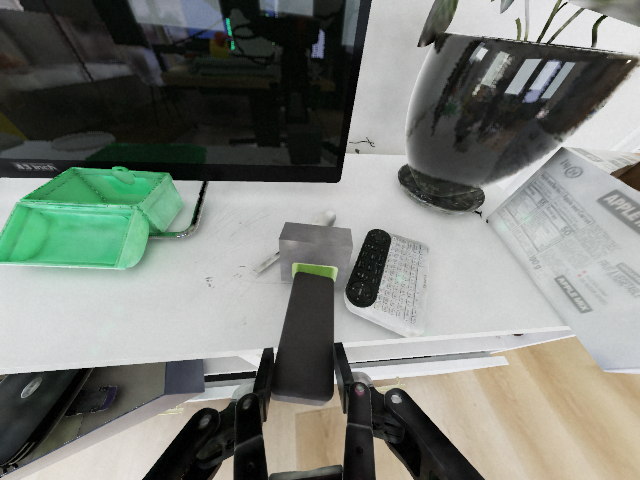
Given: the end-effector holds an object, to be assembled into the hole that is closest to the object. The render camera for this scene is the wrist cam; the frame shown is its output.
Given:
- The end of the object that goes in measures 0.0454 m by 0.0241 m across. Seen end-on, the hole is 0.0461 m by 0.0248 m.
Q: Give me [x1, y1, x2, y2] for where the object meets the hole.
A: [210, 220, 400, 410]
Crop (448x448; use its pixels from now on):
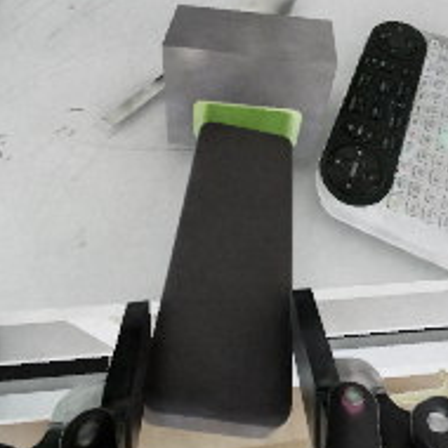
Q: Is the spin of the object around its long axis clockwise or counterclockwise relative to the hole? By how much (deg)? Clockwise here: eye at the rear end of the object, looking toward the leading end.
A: clockwise, 8 deg
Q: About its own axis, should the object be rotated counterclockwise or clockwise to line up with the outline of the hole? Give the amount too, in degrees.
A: counterclockwise, 8 deg
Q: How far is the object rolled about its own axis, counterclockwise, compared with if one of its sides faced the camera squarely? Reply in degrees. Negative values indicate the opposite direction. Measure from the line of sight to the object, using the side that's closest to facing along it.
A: -8
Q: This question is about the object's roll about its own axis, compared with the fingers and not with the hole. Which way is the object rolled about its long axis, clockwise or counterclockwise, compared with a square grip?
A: clockwise
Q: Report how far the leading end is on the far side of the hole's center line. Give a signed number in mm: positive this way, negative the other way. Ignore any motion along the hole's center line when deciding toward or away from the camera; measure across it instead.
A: 4.6
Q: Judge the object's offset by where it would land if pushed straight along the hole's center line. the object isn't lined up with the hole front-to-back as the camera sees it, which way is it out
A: back, away from the camera
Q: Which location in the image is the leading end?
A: [244, 140]
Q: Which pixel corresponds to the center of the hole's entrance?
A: [246, 125]
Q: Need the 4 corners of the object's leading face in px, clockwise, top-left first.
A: [206, 117], [290, 134], [278, 161], [200, 146]
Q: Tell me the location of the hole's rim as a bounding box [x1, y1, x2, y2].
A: [200, 102, 295, 146]
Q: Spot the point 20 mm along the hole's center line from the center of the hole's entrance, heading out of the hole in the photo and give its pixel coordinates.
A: [242, 157]
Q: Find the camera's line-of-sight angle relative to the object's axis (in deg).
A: 50 deg
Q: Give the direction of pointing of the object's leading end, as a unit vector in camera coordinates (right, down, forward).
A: [0.06, -0.61, 0.79]
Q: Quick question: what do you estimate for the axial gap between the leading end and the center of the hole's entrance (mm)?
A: 5.9 mm
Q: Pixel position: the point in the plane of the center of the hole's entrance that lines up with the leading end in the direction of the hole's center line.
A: [245, 131]
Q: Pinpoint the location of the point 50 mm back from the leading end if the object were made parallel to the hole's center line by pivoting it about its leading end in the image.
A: [233, 236]
